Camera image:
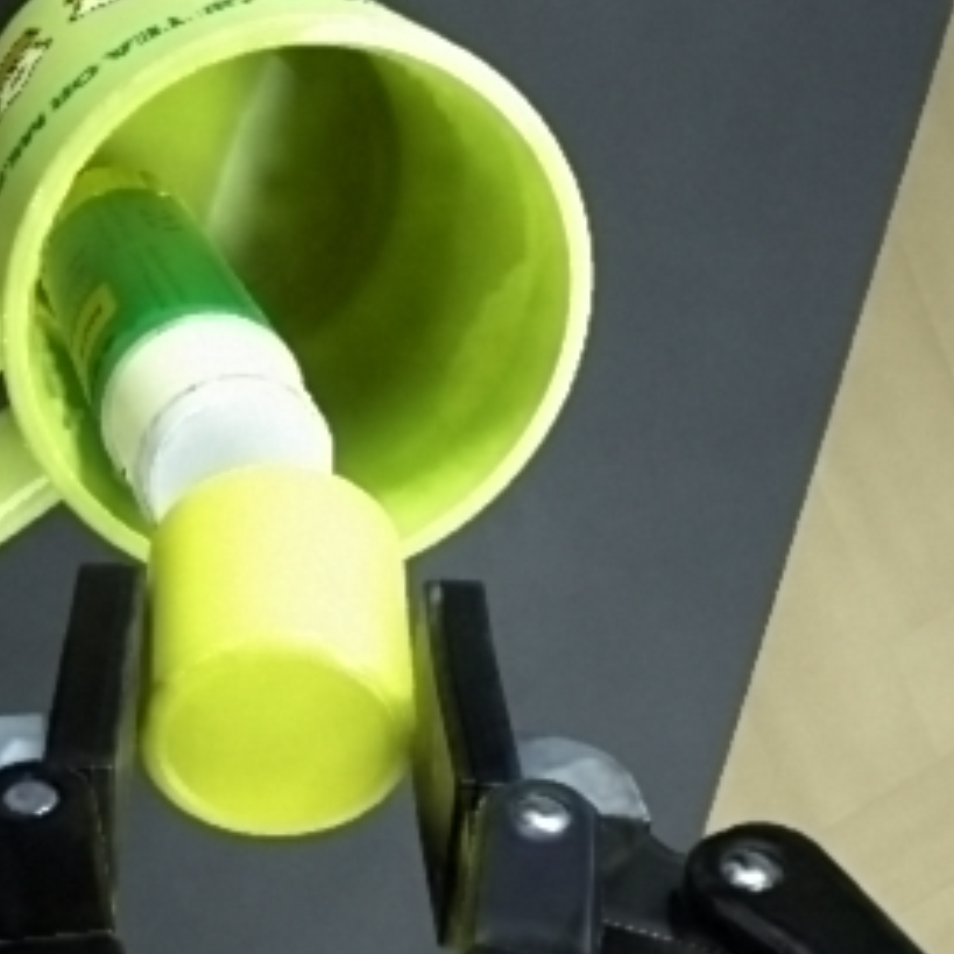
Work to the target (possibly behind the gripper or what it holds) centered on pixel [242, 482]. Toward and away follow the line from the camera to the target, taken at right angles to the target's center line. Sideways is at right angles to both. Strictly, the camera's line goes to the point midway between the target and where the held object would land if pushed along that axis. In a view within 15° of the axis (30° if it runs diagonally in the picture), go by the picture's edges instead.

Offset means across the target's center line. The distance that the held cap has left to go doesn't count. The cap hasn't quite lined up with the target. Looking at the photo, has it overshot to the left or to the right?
It has overshot to the left.
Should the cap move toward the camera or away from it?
toward
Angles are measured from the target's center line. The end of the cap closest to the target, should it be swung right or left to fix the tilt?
It should be swung left.
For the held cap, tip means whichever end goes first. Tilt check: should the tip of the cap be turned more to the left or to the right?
left
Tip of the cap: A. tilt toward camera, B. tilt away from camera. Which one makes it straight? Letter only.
B
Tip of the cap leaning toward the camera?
Yes
